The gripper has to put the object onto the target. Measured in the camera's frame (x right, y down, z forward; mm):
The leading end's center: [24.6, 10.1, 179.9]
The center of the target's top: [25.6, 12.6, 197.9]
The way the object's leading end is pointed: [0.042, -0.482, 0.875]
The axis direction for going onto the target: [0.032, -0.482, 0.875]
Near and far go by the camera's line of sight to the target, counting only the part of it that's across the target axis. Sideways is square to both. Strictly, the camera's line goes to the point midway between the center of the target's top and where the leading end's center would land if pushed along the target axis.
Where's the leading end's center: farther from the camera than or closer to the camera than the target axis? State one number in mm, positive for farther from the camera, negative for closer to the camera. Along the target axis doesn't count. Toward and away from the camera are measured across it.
-10.7
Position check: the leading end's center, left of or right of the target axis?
Right
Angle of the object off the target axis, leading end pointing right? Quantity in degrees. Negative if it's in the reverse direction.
1
